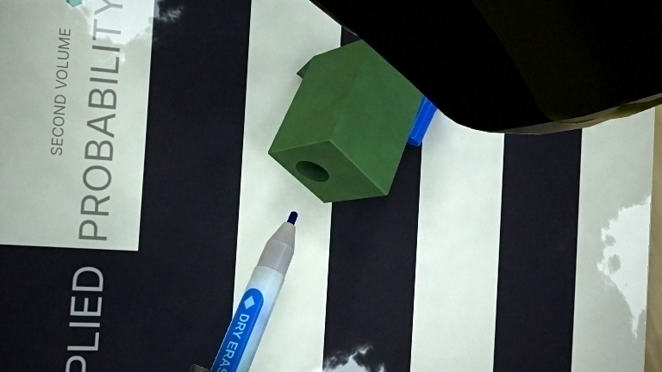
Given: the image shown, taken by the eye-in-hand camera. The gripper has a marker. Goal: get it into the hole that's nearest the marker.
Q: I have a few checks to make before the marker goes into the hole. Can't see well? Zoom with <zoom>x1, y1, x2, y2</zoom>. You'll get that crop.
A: <zoom>170, 90, 410, 330</zoom>
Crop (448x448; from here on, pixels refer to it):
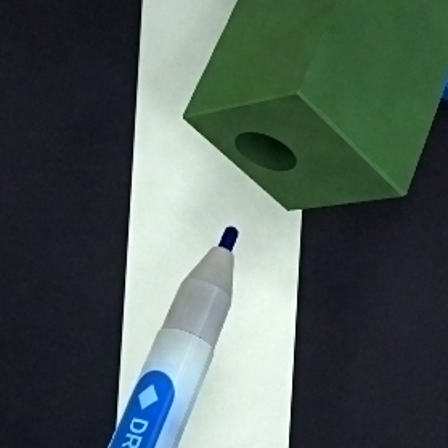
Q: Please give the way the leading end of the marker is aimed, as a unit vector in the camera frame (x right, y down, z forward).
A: [0.31, -0.79, 0.52]
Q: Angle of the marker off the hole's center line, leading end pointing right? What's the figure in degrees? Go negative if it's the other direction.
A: -1
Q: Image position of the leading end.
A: (233,228)
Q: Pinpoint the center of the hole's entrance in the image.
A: (265,151)
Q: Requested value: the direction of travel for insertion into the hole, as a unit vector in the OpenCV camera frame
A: [0.34, -0.82, 0.47]
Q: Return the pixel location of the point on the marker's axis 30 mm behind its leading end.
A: (167,389)
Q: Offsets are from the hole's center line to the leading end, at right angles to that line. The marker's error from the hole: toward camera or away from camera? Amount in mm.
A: Away from camera, 6.4 mm.
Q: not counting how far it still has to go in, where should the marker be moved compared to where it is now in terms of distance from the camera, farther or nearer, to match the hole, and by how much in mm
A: nearer, 6.4 mm
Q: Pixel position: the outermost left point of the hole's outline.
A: (235,138)
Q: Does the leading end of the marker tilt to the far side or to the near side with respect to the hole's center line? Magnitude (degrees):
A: Far side, 4°
